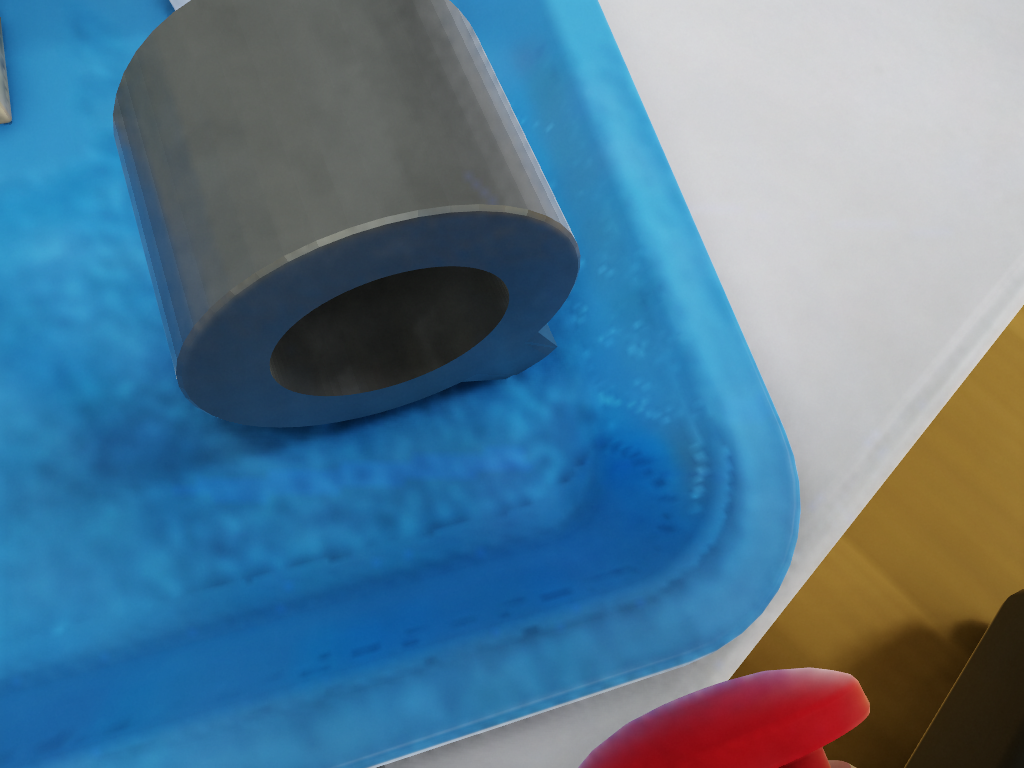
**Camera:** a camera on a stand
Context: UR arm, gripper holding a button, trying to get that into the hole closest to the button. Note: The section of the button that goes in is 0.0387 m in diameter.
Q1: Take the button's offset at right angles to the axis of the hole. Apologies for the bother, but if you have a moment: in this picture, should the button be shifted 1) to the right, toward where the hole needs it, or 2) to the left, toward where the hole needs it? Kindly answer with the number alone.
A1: 2
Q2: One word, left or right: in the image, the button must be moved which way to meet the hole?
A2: left
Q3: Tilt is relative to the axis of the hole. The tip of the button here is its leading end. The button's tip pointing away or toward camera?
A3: away
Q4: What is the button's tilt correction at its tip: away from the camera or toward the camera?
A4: The tip needs 4.6° toward the camera.
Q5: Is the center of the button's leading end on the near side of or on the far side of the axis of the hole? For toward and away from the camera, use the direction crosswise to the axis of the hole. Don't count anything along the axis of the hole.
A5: near side
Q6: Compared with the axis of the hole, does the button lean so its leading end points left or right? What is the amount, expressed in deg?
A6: 1.6 deg right
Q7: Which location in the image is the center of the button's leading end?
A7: (693, 694)
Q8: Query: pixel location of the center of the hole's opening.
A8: (394, 338)
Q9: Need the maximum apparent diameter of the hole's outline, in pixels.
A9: 251
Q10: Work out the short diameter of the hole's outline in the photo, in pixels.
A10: 106
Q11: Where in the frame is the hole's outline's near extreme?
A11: (360, 285)
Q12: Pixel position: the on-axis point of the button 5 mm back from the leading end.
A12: (710, 734)
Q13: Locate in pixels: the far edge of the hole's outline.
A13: (419, 376)
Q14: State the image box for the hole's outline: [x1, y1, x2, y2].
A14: [269, 266, 509, 396]
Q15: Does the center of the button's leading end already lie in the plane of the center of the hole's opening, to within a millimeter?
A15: no
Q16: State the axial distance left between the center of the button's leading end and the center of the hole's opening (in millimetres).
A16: 68
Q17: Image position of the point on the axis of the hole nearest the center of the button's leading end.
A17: (546, 745)
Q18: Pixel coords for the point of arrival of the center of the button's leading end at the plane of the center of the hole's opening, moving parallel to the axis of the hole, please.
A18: (504, 265)
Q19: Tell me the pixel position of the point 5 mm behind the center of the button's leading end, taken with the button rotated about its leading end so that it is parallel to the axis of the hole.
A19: (711, 734)
